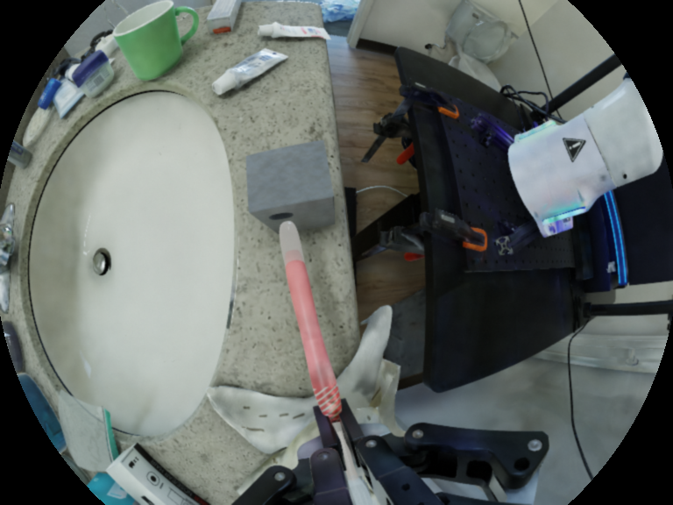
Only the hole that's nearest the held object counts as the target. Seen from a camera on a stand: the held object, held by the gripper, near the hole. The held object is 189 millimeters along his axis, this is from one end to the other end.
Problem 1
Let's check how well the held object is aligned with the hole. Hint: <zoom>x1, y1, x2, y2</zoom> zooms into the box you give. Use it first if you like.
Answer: <zoom>230, 190, 330, 290</zoom>
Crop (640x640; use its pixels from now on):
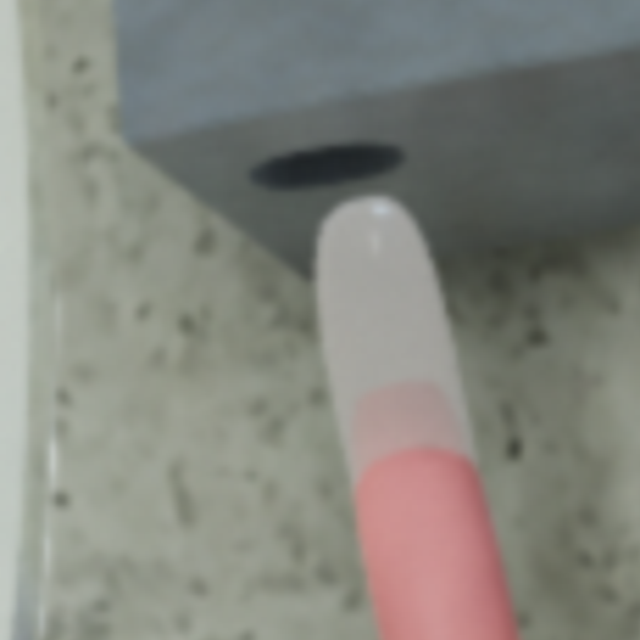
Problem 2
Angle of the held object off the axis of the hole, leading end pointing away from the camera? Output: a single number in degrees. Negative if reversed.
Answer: 15.1
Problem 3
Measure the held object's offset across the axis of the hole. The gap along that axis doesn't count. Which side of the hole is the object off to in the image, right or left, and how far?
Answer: Right, 3 mm
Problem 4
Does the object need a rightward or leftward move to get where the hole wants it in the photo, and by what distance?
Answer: Leftward, 3 mm
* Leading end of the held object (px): [361, 208]
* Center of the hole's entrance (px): [326, 167]
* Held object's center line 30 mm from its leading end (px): [420, 501]
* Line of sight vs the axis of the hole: 73.4 degrees
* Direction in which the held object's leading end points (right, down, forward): [-0.25, -0.90, 0.34]
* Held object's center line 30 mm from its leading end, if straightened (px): [405, 520]
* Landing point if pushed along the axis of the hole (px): [356, 166]
